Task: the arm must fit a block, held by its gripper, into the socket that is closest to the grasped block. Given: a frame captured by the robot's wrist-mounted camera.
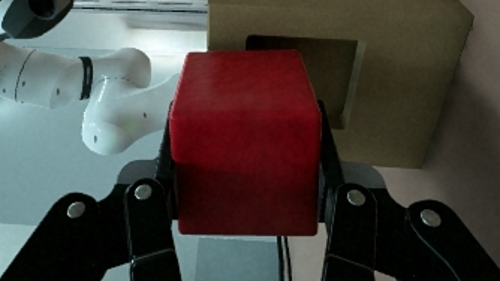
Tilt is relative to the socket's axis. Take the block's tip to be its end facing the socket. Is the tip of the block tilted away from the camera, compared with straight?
Yes

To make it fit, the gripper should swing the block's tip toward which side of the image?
Right

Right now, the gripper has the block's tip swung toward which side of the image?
Left

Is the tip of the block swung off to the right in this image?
No.

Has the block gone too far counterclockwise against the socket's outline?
Yes

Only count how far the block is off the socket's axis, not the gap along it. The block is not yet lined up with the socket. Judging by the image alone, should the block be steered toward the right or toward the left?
Toward the right
